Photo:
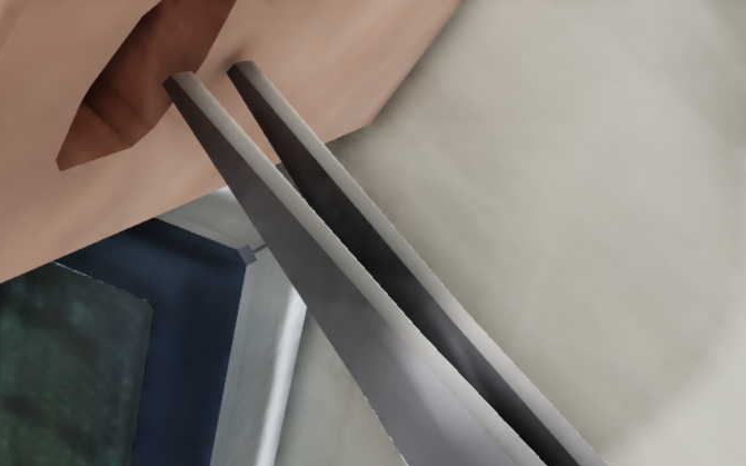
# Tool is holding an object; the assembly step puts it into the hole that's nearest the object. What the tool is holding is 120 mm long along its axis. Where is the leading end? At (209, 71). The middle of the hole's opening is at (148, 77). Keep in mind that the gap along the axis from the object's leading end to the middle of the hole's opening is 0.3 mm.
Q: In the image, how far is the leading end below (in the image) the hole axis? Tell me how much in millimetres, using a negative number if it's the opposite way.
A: -2.3

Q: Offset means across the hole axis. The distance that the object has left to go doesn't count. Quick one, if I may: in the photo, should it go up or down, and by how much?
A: Down, 2.3 mm

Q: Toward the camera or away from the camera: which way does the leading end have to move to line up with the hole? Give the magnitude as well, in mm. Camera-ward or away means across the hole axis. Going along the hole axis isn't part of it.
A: 5.1 mm toward

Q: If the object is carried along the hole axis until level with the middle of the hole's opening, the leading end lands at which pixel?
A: (204, 67)

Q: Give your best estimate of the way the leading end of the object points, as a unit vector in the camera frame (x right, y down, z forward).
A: [-0.59, -0.80, 0.02]

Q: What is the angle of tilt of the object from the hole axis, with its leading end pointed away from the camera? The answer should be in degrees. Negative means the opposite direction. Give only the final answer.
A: -1

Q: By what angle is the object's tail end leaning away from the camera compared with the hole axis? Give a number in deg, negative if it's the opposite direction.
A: 1

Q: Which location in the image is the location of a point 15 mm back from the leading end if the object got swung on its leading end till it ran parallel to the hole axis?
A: (414, 266)

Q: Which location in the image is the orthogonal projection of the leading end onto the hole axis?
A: (153, 82)

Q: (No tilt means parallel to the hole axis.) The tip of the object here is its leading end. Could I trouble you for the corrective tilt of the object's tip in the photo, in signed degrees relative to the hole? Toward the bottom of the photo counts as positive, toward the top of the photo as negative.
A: +10°

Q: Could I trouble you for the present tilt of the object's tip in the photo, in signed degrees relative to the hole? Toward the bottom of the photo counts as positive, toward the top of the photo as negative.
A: -10°
